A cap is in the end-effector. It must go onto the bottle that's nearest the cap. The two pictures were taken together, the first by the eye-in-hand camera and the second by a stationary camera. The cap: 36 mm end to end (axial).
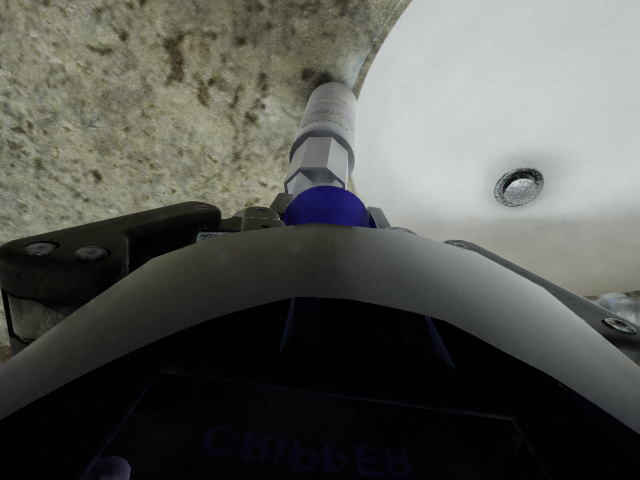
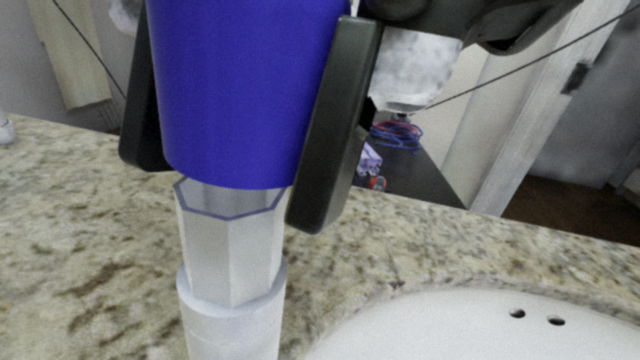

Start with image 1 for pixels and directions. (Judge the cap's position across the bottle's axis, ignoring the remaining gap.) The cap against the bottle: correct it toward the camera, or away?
toward the camera

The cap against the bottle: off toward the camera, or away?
away

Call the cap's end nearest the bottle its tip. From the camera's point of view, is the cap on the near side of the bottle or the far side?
The far side.

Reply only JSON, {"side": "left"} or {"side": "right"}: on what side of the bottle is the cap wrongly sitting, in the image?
{"side": "right"}
